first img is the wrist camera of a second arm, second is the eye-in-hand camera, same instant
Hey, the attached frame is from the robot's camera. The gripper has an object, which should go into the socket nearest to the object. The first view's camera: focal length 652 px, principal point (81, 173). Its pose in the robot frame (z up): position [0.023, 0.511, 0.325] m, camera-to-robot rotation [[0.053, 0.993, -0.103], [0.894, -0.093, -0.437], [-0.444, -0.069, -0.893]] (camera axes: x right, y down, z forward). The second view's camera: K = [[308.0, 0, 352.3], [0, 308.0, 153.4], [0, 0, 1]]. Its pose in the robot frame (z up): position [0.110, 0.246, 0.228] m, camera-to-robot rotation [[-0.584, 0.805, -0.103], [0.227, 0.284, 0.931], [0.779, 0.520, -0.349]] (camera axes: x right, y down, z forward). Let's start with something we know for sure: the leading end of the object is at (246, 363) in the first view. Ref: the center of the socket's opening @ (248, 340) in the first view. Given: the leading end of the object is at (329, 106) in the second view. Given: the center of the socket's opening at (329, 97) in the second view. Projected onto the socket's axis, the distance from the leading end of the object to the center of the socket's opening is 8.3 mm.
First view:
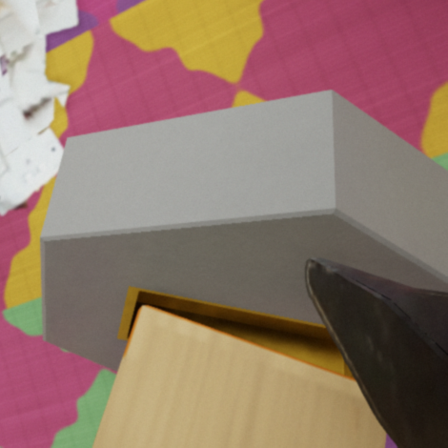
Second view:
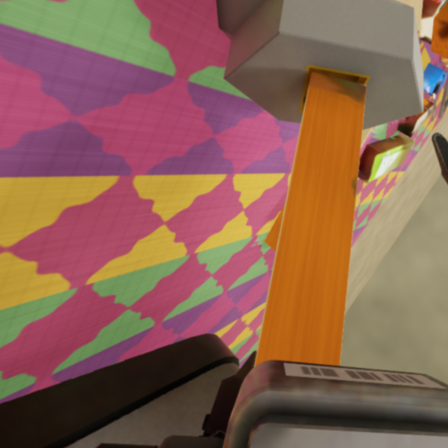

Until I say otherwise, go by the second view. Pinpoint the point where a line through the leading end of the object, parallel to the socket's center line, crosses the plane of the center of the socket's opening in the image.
(330, 97)
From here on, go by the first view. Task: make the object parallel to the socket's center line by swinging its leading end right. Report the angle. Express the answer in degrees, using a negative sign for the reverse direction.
-9.3
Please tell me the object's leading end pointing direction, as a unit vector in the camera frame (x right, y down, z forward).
[0.34, -0.80, 0.50]
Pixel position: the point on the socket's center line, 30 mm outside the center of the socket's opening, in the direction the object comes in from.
(243, 432)
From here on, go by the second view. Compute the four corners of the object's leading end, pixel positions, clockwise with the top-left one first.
(311, 70), (366, 84), (342, 133), (300, 124)
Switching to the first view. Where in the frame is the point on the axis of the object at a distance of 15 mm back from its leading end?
(236, 408)
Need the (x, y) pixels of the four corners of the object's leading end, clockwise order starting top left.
(142, 302), (390, 390), (341, 417), (130, 340)
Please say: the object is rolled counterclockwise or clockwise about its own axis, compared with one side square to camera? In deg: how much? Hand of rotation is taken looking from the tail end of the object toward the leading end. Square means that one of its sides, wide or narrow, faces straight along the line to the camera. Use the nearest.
9.7° clockwise
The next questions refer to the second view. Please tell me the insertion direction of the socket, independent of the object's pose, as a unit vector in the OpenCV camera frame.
[0.07, -0.96, 0.28]
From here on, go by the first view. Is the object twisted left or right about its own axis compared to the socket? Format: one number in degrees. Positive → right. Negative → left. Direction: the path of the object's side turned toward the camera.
0.4
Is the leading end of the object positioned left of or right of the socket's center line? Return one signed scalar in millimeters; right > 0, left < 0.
-0.1
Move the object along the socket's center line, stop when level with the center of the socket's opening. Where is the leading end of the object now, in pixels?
(247, 339)
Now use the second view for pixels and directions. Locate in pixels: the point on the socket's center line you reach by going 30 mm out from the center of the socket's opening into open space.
(326, 132)
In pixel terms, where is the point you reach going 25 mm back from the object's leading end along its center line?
(325, 133)
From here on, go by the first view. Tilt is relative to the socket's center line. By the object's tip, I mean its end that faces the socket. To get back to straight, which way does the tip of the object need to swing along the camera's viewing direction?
Away from the camera
